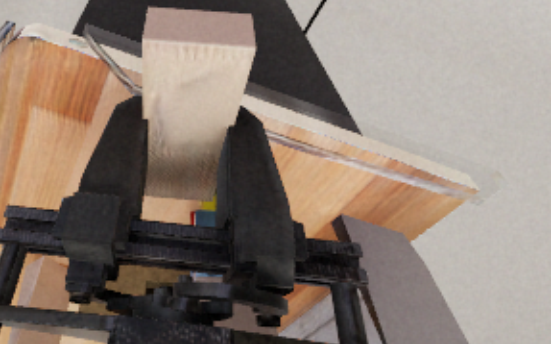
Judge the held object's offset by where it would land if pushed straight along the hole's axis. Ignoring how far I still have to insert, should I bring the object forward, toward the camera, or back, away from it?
I should bring it forward.

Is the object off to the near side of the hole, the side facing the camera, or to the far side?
far
